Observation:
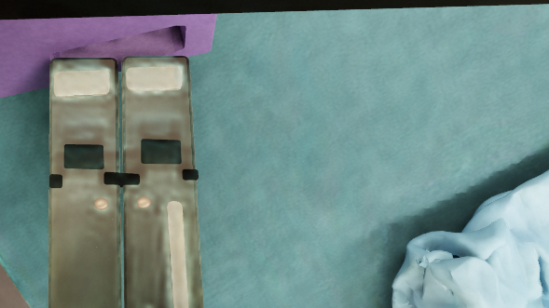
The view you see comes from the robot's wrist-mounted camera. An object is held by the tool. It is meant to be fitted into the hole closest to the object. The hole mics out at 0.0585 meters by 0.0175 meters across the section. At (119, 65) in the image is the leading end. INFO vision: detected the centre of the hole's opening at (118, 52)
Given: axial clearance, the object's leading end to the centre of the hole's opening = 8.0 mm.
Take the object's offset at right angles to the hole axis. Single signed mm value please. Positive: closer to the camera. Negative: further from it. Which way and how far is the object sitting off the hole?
2
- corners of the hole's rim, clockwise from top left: (47, 54), (186, 23), (184, 50), (58, 78)
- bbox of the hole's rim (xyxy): [47, 23, 186, 78]
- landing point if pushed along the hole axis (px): (116, 48)
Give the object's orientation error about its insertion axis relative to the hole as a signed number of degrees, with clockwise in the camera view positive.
5°
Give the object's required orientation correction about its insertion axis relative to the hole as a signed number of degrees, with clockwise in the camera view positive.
-5°
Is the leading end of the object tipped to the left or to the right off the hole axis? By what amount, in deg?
9° right
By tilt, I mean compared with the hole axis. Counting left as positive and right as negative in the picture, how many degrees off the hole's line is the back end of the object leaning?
9°
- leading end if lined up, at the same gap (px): (121, 68)
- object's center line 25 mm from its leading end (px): (120, 120)
